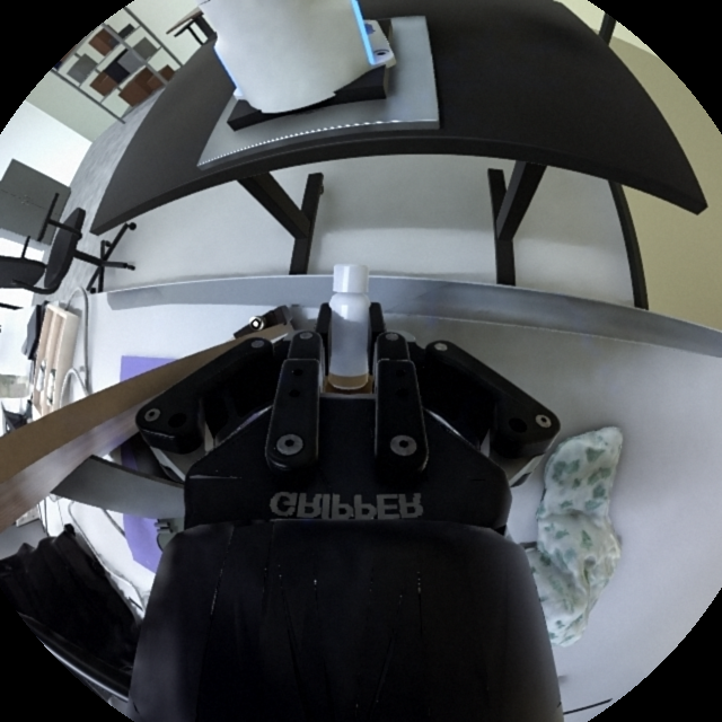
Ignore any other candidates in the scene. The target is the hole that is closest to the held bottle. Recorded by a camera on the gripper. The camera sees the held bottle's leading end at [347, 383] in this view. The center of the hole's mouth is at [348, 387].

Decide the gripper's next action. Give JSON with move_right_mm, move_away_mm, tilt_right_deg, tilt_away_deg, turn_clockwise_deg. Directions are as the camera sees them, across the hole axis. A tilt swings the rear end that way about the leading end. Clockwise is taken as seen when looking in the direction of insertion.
{"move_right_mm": 0.3, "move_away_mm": -0.7, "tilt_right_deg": -7, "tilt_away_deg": -12, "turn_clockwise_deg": 0}
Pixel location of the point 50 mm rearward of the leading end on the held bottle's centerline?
[350, 290]
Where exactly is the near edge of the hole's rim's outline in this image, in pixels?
[350, 401]
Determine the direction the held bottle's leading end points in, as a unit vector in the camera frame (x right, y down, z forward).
[-0.04, 0.96, 0.29]
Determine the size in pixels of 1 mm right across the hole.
1.8
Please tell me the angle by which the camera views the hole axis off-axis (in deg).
56°
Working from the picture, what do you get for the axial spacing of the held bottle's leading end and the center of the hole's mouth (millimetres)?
2.3 mm
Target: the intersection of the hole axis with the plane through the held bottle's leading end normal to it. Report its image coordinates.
[348, 383]
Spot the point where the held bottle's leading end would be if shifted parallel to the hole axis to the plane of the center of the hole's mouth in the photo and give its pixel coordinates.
[348, 386]
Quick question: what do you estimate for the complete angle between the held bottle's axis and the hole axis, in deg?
14°
